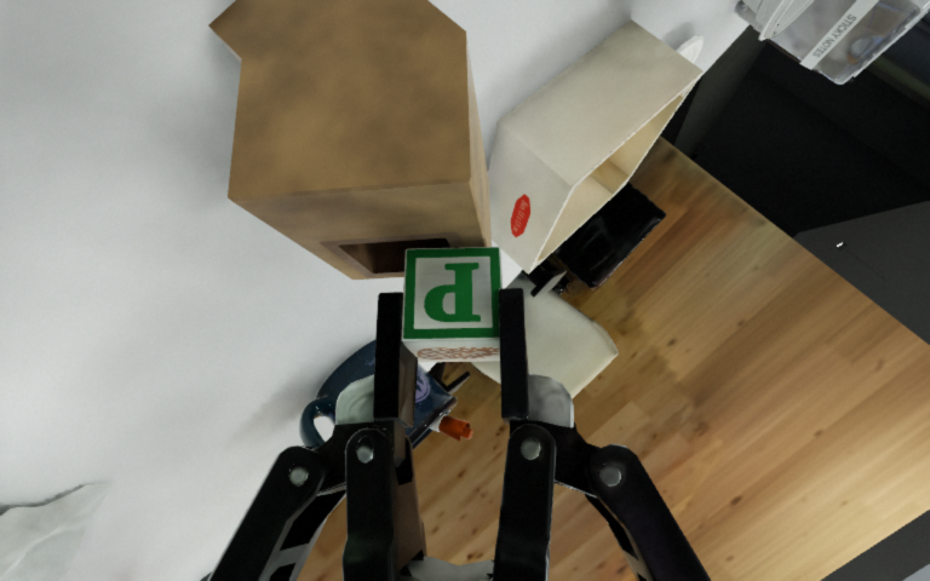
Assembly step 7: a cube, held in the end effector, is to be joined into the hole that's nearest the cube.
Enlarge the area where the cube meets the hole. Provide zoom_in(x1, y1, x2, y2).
zoom_in(290, 90, 650, 450)
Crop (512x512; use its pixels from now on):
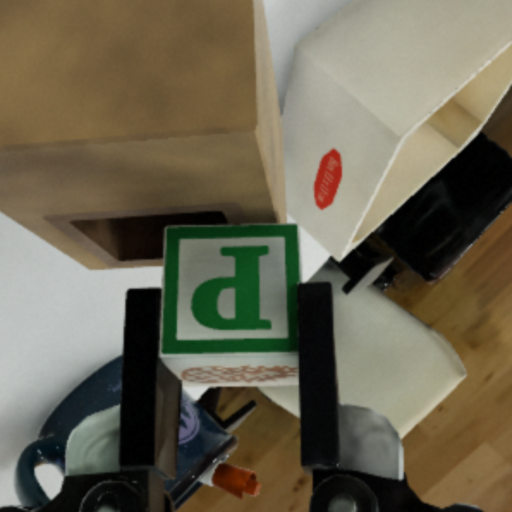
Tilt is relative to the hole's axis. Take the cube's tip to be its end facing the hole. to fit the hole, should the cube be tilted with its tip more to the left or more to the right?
left
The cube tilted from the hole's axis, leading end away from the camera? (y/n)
Yes
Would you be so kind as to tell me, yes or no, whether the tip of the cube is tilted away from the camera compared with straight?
Yes
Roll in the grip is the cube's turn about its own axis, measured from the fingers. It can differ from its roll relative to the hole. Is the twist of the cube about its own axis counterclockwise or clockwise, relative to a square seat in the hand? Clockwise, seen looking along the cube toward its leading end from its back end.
Clockwise
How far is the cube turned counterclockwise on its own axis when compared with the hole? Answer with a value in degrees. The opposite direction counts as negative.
-6
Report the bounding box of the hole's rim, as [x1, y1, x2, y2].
[67, 210, 243, 261]
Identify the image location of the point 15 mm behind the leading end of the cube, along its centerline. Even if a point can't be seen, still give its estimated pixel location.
x=235, y=310
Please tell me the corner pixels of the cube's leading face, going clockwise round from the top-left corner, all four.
x=163, y=224, x=300, y=221, x=294, y=273, x=181, y=276
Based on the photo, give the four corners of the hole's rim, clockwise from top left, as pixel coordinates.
x=67, y=221, x=222, y=210, x=243, y=253, x=118, y=261
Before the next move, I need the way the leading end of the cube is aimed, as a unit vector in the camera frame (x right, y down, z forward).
[-0.01, -0.93, 0.37]
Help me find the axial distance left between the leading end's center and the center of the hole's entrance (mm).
2.7 mm
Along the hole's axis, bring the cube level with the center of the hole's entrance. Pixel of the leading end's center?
x=235, y=240
